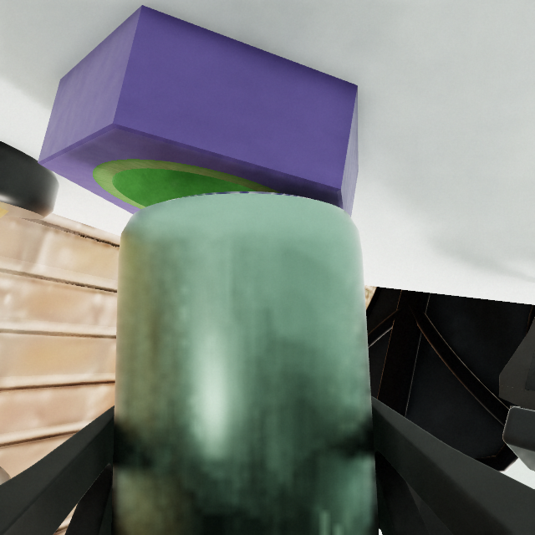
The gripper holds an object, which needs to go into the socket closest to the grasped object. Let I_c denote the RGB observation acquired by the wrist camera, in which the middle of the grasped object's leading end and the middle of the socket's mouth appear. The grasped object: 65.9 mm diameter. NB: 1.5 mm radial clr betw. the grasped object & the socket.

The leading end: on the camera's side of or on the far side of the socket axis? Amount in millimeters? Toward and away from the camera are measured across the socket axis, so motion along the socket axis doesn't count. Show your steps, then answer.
Leading end at (242, 220), socket at (208, 207)
Gap along the axis ≈ 10.8 mm
Pushed straight in, it lands at (249, 185)
Its miss has a component of 29.8 px towards the camera
Scale that way ≈ 0.86 px/mm
Offset = 29.8 / 0.86 = 34.7 mm
Answer: Camera's side, 34.7 mm
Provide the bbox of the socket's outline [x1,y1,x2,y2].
[111, 168, 298, 233]
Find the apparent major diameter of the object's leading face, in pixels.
211 px
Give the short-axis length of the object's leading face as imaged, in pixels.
55 px
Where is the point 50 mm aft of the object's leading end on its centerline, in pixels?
(245, 401)
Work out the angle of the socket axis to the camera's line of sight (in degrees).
76°
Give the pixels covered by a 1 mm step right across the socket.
2.7
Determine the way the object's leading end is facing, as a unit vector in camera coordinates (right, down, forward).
[-0.03, -0.99, 0.13]
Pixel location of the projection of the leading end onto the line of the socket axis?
(202, 235)
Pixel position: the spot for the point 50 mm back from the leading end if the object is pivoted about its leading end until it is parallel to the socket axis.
(207, 398)
